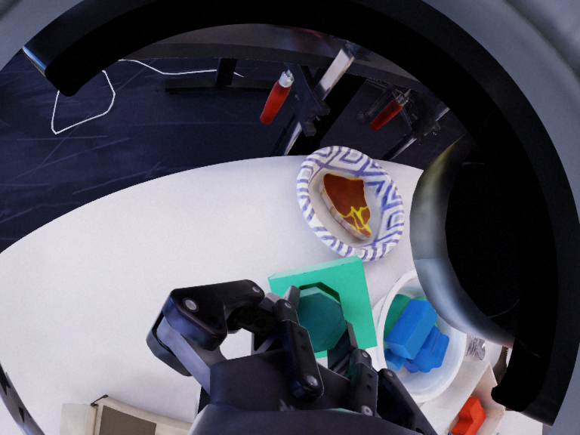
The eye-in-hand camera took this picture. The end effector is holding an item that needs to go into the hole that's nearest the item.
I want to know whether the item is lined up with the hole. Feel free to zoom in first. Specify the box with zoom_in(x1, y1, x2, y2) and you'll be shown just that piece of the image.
zoom_in(270, 260, 390, 380)
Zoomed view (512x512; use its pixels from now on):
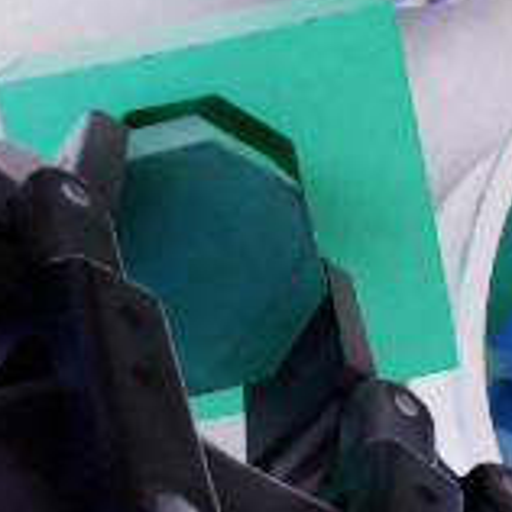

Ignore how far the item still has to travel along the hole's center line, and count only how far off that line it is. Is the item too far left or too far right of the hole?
left

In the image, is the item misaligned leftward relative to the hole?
Yes

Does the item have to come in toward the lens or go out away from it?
in

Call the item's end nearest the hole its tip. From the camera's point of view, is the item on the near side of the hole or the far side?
The far side.

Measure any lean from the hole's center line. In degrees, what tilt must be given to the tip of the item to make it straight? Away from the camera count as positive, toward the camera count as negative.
-8°

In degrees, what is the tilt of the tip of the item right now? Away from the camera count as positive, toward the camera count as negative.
+8°

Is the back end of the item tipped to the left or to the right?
right

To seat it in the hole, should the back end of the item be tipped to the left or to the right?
left

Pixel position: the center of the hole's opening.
(194, 205)

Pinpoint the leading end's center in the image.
(175, 226)

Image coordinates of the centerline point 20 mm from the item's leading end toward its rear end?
(182, 249)

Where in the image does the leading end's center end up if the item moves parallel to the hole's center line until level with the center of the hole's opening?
(177, 216)

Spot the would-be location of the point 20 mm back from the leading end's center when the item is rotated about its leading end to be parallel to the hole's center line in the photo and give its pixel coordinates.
(167, 263)

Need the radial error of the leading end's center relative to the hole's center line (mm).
3.7
